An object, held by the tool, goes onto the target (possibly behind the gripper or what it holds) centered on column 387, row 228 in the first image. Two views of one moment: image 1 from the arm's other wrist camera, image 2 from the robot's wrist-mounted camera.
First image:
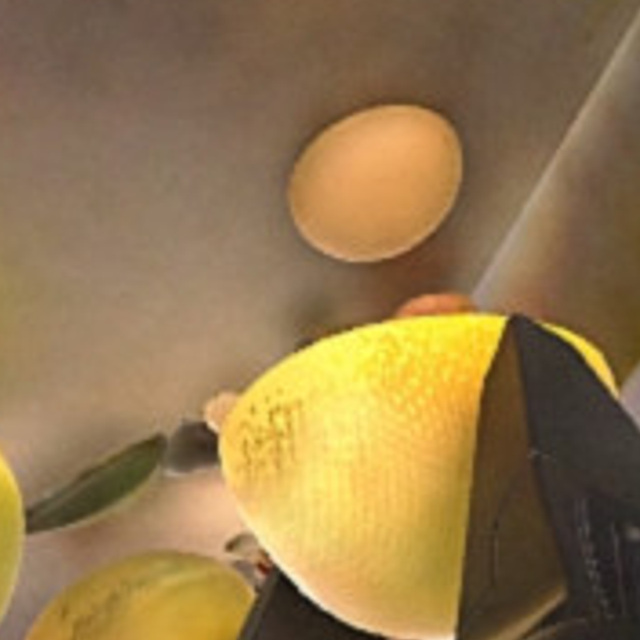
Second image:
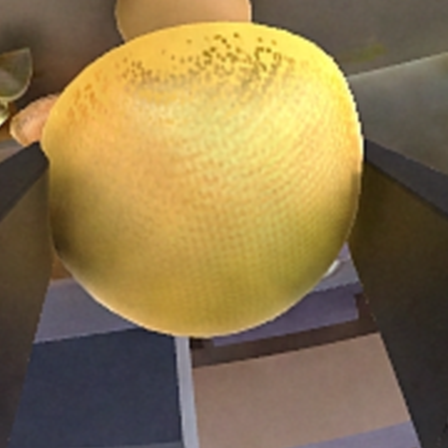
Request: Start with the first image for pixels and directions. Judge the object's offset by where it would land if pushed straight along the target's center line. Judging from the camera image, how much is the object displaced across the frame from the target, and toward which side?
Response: 2.1 mm toward the left
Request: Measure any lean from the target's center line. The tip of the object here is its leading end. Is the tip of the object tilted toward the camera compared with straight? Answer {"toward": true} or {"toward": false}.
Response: {"toward": true}
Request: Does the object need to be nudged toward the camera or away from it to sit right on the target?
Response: Away from it
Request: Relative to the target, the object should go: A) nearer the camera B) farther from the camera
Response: B
